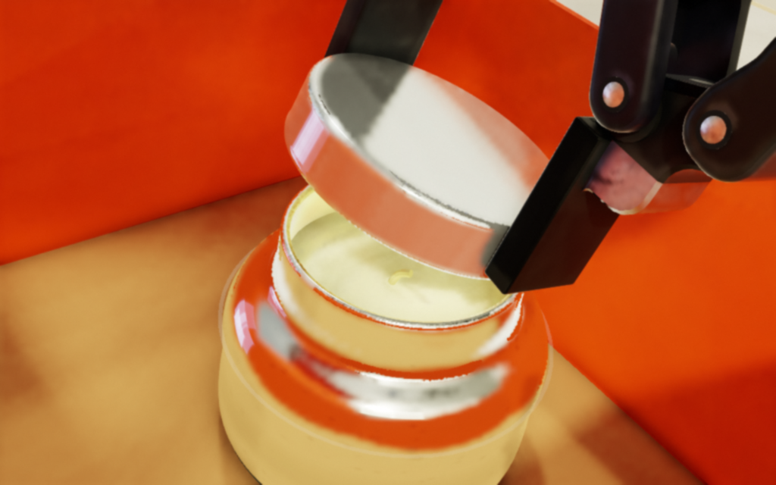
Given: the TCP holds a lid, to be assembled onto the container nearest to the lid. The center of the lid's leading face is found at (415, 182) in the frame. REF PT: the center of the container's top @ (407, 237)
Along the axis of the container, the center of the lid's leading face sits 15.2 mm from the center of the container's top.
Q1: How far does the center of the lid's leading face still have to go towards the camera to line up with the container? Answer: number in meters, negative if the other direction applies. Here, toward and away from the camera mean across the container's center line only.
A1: 0.0003
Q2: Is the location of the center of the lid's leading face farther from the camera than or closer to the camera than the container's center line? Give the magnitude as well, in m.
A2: Farther, 0.0003 m
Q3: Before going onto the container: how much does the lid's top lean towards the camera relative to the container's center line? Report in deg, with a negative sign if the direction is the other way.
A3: -8
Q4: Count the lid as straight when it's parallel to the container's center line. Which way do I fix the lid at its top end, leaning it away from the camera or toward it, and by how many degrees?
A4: Toward the camera, 8°
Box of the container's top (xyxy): [279, 163, 529, 326]
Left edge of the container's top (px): (283, 209)
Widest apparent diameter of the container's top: 253 px
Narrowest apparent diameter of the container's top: 156 px
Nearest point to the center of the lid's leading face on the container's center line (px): (419, 184)
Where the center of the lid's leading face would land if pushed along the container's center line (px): (404, 235)
